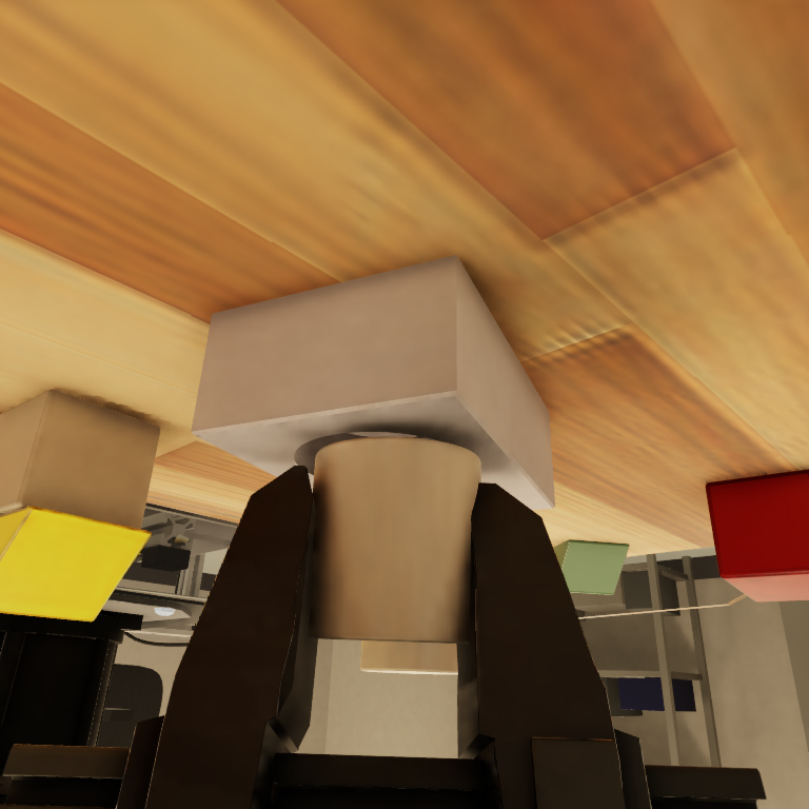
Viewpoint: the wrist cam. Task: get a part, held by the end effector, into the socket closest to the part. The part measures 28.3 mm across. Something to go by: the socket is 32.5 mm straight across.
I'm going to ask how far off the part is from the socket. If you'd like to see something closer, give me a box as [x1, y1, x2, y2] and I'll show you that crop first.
[260, 320, 650, 710]
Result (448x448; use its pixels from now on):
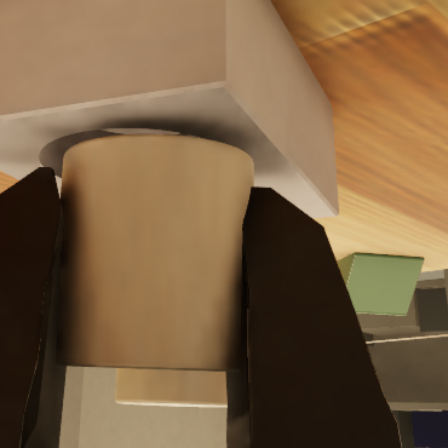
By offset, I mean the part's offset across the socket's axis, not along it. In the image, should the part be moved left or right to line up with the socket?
Left
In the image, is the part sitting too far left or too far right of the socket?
Right
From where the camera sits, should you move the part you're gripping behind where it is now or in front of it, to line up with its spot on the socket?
Behind
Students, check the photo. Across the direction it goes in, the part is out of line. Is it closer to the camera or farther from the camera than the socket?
Closer
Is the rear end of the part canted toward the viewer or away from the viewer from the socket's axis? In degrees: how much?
4.0 degrees away
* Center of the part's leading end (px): (158, 160)
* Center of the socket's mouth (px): (139, 164)
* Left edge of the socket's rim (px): (39, 160)
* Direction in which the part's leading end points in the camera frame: [0.03, -0.94, 0.34]
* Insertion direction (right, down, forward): [0.03, -0.91, 0.40]
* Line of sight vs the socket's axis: 71.5 degrees
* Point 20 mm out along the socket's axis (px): (133, 290)
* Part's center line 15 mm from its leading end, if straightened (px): (155, 260)
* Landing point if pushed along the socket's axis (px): (159, 146)
